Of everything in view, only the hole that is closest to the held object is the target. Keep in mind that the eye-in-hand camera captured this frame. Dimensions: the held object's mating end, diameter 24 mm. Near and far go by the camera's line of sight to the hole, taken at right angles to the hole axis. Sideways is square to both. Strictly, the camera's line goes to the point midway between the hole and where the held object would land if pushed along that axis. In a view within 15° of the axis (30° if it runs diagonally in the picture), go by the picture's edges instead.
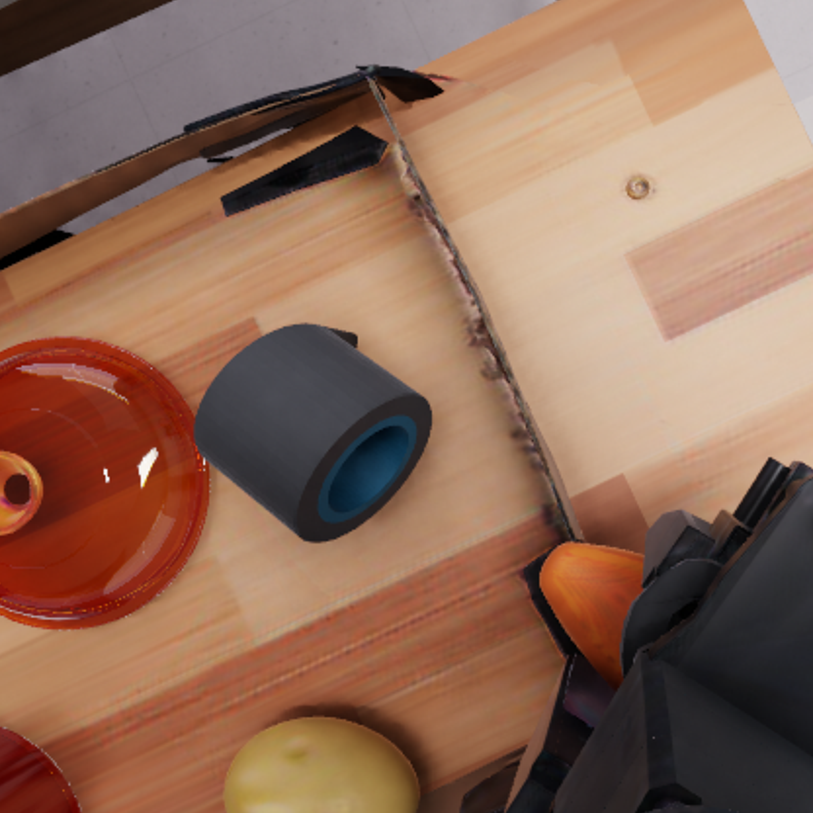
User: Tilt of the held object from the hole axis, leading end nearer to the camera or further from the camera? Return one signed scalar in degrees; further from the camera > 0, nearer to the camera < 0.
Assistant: -13
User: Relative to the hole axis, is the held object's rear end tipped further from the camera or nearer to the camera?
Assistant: Further
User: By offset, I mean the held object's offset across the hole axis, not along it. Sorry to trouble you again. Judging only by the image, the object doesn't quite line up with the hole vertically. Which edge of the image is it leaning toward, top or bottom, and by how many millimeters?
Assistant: Top, 8.0 mm
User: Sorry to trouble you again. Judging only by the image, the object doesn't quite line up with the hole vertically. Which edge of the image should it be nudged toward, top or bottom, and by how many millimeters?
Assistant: Bottom, 8.0 mm
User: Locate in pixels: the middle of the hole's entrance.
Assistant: [370, 469]
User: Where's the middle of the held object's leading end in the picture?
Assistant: [546, 558]
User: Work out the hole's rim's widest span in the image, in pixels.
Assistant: 109
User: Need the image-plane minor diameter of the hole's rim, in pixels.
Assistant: 47
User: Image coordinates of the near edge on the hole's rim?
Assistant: [349, 455]
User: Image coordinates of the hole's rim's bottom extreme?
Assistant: [334, 511]
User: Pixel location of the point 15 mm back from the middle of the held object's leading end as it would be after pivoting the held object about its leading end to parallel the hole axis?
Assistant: [598, 597]
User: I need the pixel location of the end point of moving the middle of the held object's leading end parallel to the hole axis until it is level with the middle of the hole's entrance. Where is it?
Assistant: [390, 443]
